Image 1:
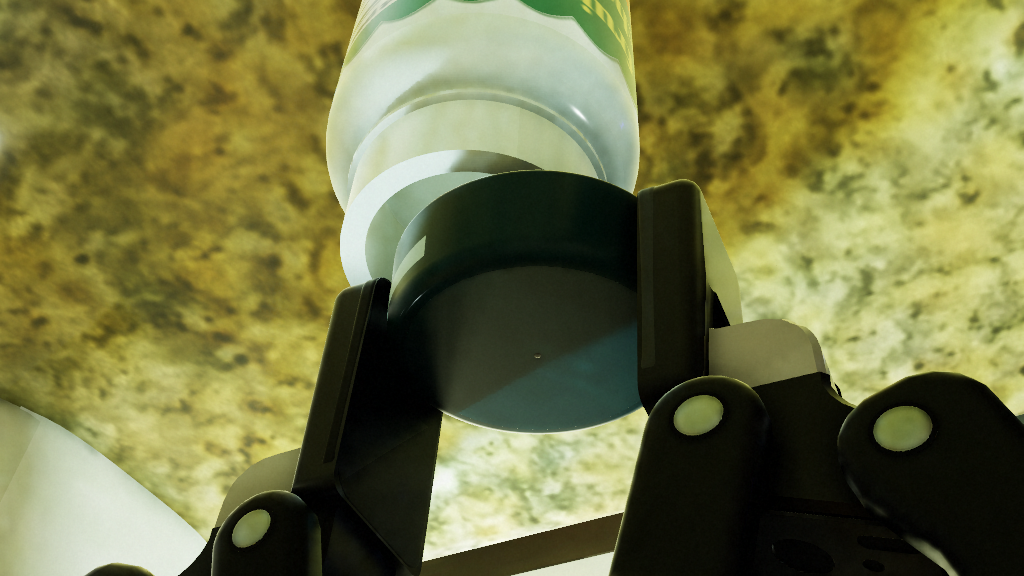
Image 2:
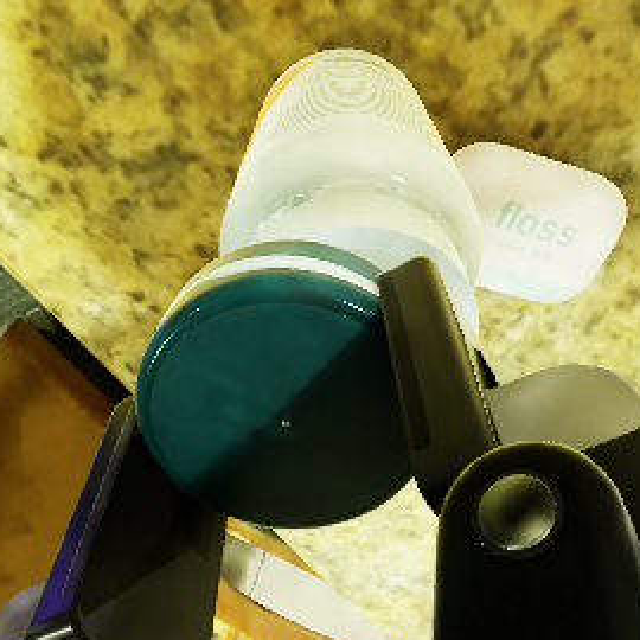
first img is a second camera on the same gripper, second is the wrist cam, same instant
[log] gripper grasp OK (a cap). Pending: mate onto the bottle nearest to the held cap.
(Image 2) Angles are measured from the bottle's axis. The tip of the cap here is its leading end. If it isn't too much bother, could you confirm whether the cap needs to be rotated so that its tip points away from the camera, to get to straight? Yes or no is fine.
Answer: No
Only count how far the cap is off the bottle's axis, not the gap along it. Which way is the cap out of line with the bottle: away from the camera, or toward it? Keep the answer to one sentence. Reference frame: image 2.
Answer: It is out of line away from the camera.
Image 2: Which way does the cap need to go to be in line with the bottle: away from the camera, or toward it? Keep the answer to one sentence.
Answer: It needs to go toward the camera.
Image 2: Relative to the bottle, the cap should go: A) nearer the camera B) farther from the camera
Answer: A
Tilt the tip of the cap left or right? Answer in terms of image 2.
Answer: Left
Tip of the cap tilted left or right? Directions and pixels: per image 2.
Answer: Right
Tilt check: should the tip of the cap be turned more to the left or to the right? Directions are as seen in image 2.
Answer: left
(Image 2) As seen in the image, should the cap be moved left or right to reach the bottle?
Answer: Right
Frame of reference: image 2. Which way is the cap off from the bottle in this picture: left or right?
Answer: left
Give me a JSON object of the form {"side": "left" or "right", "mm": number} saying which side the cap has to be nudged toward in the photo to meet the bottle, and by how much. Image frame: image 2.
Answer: {"side": "right", "mm": 9.4}
